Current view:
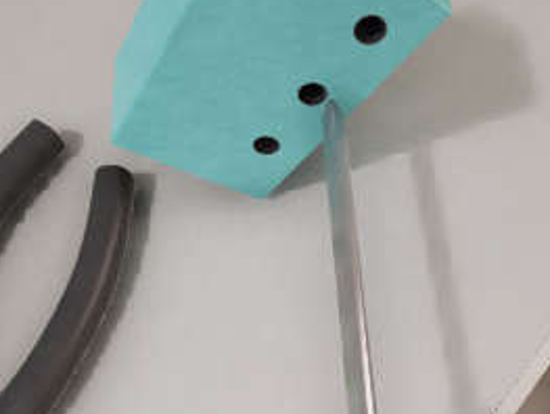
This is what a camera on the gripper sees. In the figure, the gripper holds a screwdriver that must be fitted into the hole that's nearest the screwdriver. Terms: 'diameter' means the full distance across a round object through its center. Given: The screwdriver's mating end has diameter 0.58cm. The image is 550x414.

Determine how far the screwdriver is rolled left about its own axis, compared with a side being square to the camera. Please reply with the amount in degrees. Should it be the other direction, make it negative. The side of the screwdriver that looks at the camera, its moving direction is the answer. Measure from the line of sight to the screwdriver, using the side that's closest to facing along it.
-27

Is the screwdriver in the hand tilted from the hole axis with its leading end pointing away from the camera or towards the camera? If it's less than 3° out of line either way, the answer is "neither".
neither

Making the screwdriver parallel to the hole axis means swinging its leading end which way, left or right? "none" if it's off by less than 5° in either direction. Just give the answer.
none

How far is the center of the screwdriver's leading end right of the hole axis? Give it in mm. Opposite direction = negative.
4.4
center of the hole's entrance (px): [312, 94]
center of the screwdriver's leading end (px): [330, 100]
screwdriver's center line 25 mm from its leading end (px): [338, 183]
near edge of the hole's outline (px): [311, 83]
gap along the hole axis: 2.4 mm
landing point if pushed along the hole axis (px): [330, 92]
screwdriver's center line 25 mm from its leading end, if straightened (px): [338, 184]
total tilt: 1°
